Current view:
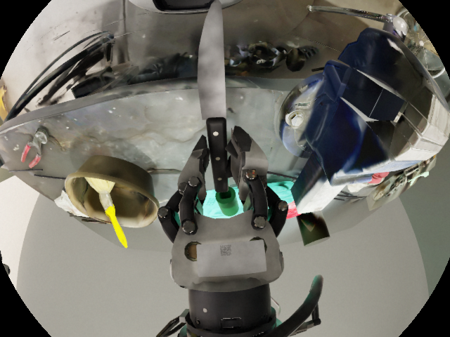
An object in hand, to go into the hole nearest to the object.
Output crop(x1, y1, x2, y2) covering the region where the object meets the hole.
crop(180, 140, 280, 240)
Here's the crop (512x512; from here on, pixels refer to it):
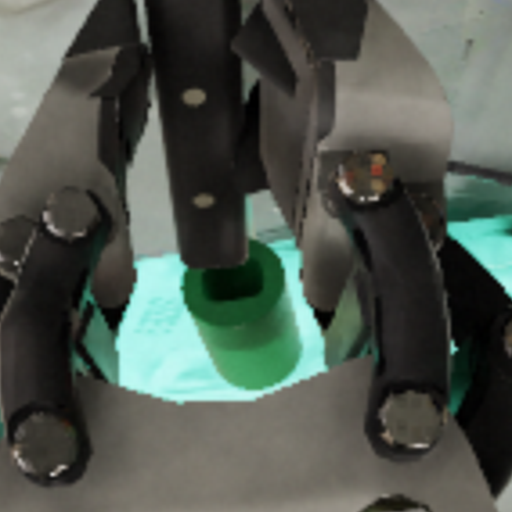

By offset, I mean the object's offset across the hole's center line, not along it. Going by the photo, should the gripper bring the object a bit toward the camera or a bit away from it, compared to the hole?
A bit away from the camera, 8.3 mm.

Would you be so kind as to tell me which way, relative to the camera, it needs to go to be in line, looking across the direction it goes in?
Away from the camera

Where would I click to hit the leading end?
[213, 254]

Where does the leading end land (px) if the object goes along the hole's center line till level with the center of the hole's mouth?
[233, 307]

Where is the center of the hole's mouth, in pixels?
[232, 280]

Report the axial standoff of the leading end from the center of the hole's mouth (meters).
0.0282

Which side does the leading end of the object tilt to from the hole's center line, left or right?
Left

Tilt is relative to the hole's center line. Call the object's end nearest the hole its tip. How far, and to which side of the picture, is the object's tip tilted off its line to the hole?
9° to the left

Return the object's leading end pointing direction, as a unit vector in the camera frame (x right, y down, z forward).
[0.03, 0.66, 0.75]
